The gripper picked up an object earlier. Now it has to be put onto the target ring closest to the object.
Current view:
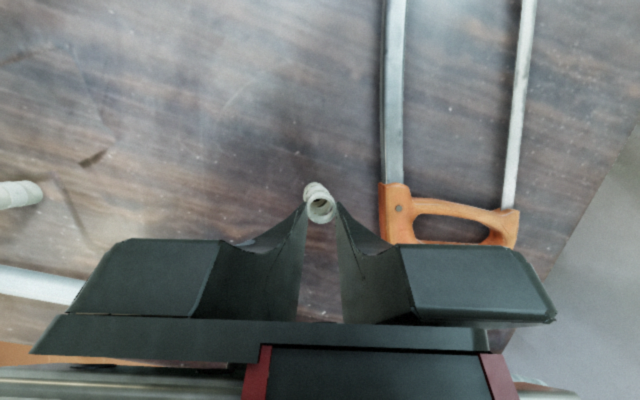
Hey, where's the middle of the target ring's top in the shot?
(318, 203)

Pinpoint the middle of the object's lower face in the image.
(321, 205)

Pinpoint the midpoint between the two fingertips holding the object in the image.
(320, 199)

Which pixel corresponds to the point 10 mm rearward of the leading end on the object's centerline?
(320, 209)

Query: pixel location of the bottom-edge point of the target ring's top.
(318, 216)

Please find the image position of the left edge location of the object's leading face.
(307, 205)

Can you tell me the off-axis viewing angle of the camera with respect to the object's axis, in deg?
19°

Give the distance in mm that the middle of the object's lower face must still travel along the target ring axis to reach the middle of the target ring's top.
Can't tell exactly when looking along the axis: probably 0 to 8 mm. A side view would settle it.

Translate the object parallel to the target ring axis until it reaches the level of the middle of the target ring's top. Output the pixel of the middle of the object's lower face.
(320, 203)

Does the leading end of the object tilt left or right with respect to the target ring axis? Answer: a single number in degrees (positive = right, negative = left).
5

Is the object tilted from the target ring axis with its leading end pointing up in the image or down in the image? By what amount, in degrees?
Up, 4°

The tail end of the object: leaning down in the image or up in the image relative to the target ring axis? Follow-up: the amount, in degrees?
Down, 4°

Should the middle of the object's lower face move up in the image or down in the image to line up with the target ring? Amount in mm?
Up, 0.4 mm
